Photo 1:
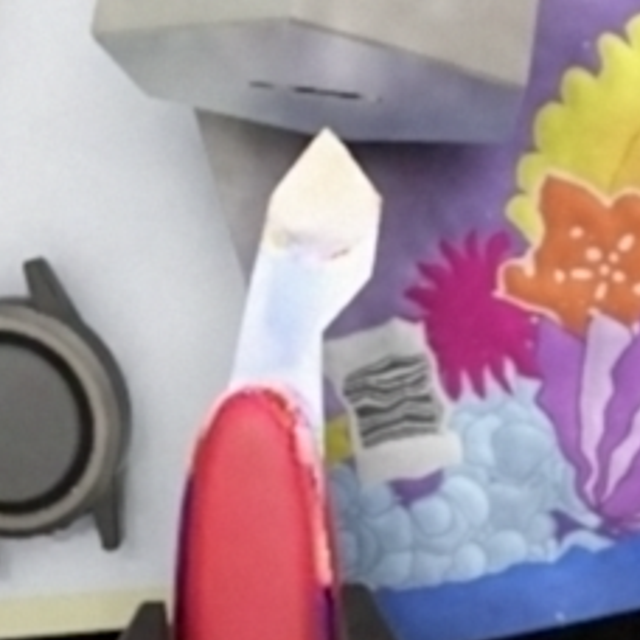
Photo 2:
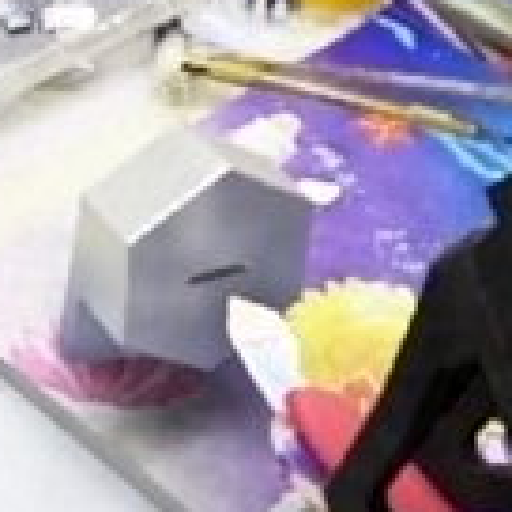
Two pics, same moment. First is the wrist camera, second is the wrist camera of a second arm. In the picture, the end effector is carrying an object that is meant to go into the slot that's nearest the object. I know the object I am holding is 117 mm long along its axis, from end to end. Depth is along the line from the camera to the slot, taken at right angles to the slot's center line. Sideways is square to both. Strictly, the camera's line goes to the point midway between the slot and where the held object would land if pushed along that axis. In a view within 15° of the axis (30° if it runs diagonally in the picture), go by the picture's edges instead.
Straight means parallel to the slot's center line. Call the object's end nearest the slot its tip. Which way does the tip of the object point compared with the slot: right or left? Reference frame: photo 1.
Left

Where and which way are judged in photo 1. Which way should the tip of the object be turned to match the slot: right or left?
Right

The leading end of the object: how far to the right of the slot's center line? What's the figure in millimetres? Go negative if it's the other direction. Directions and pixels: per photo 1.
2.2

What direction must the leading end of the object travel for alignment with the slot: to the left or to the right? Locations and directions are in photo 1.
left

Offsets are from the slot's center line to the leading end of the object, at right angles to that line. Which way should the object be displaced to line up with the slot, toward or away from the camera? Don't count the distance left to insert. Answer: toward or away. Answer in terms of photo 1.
toward

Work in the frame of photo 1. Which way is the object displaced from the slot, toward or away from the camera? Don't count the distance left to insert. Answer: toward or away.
away

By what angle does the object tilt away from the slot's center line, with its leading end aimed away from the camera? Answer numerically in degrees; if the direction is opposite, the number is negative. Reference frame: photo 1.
-9
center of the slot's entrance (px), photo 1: x=314, y=91
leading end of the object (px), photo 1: x=328, y=128
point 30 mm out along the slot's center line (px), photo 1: x=274, y=345
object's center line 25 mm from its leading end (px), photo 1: x=314, y=335
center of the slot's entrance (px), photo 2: x=219, y=273
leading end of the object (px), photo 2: x=231, y=298
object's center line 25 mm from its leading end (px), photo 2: x=294, y=375
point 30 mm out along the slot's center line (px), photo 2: x=291, y=350
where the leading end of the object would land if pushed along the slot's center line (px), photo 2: x=224, y=290
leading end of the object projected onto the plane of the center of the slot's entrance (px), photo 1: x=332, y=103
